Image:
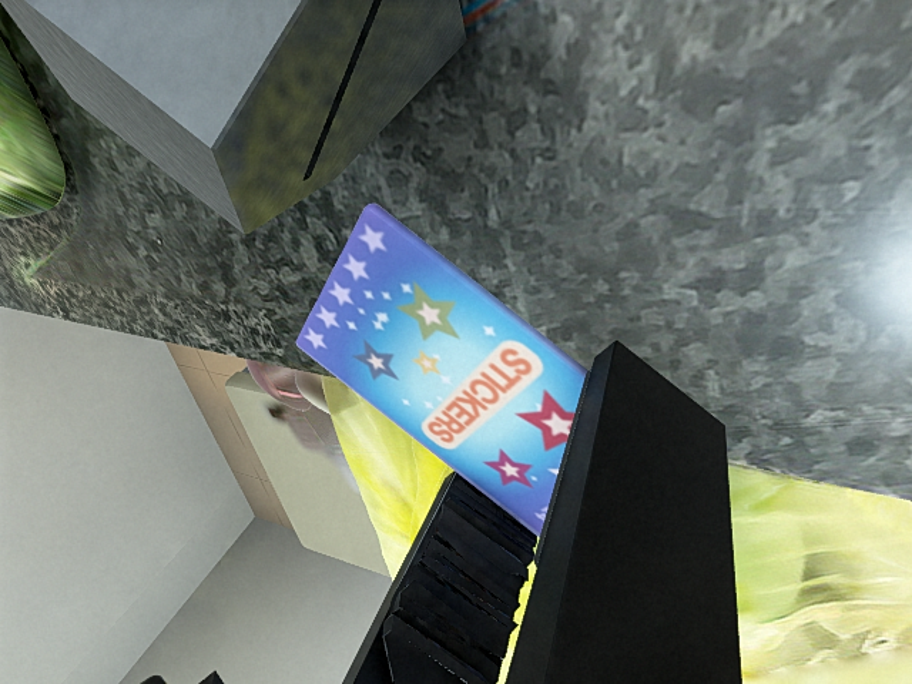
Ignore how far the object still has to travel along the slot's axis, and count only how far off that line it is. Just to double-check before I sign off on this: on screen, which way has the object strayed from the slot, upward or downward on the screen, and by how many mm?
Downward, 34.4 mm
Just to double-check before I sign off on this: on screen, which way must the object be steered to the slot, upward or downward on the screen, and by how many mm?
Upward, 34.4 mm
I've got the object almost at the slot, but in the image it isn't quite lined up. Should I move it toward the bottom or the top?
top
